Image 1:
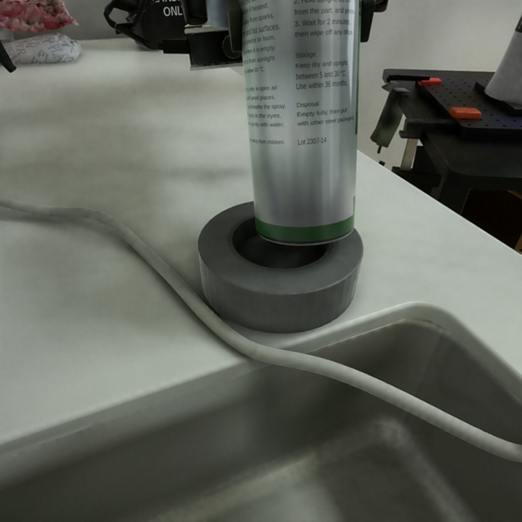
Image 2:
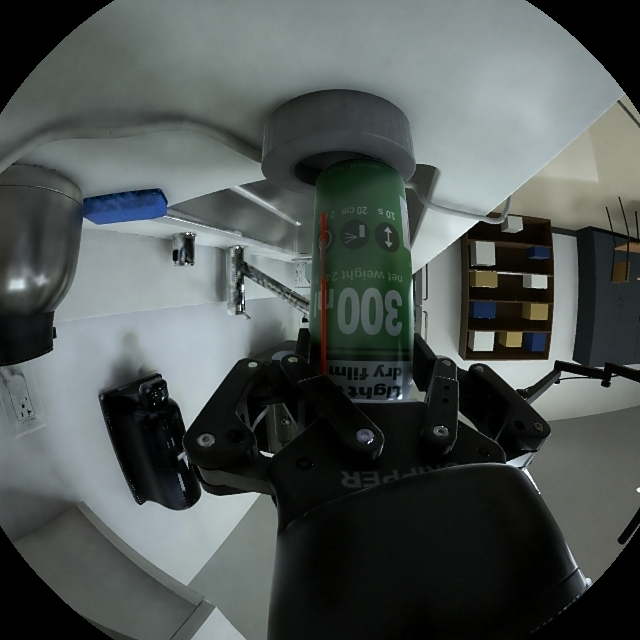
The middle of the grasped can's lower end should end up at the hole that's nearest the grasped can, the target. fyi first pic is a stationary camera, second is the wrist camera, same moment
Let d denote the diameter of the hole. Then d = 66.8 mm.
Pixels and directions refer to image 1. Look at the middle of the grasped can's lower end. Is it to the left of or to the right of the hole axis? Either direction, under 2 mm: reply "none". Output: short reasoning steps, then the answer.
Leading end at (304, 229), hole at (280, 238)
Gap along the axis ≈ 8.6 mm
Pushed straight in, it lands at (303, 239)
Its miss has a component of 23.2 px to the right
Scale that way ≈ 1.45 px/mm
Offset = 23.2 / 1.45 = 16.0 mm
Answer: Right
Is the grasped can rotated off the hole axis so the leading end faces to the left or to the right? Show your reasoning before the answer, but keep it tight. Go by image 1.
Leading end at (304, 229)
50 mm back along its center line: (302, 153)
If it were straight, that would be at (310, 159)
The difference has a component of 8.1 px to the left
At about 1.64 px/mm, that's 8.1 / 1.64 = 4.9 mm
Its tail end leans asin(4.9 / 50) = 6° that way, so its leading end points to the right
Answer: Right
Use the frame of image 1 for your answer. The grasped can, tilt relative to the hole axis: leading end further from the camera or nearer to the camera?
Nearer
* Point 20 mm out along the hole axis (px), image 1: (281, 213)
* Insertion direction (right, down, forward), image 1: [-0.01, 0.79, 0.61]
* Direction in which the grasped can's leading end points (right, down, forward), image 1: [0.07, 0.91, 0.41]
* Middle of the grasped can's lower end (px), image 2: (359, 184)
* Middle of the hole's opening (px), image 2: (338, 172)
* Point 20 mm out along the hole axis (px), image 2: (339, 196)
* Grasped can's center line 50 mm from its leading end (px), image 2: (361, 243)
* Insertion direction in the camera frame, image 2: [-0.01, -0.99, -0.12]
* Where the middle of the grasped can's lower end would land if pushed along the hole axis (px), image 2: (359, 174)
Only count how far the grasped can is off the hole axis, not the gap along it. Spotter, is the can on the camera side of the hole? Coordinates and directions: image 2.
No
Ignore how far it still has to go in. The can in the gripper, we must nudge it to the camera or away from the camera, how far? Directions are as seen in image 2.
To the camera, 5.0 mm.
